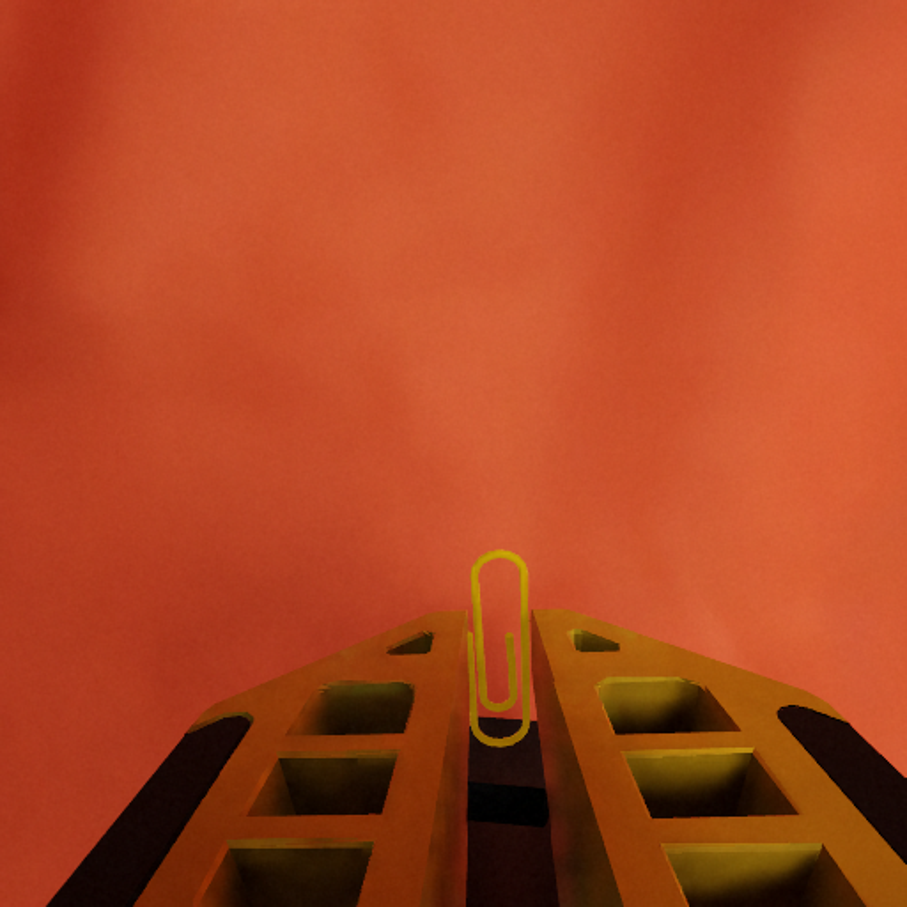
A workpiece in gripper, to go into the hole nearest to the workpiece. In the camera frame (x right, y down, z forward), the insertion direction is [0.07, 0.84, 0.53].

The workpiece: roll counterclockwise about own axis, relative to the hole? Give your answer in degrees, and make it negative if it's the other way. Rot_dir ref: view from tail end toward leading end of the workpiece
9.1
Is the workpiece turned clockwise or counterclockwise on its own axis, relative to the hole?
counterclockwise
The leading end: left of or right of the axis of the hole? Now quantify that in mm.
0.0 mm
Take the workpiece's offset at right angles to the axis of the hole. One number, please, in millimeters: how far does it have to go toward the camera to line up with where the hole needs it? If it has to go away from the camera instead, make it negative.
+1.9 mm
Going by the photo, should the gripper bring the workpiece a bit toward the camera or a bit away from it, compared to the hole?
A bit toward the camera, 1.9 mm.
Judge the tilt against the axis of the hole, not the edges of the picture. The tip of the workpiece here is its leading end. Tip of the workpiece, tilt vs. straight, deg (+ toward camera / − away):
7.9°
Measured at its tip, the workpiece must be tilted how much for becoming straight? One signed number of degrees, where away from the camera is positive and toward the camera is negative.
+7.9°
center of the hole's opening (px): [504, 803]
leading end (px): [501, 745]
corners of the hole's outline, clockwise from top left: [462, 781], [550, 788], [549, 828], [457, 819]
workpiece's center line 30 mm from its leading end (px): [492, 581]
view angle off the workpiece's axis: 42.0 degrees
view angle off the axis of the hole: 30.0 degrees
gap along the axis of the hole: 12.3 mm
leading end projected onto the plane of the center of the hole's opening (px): [503, 792]
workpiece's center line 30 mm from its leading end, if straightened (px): [493, 602]
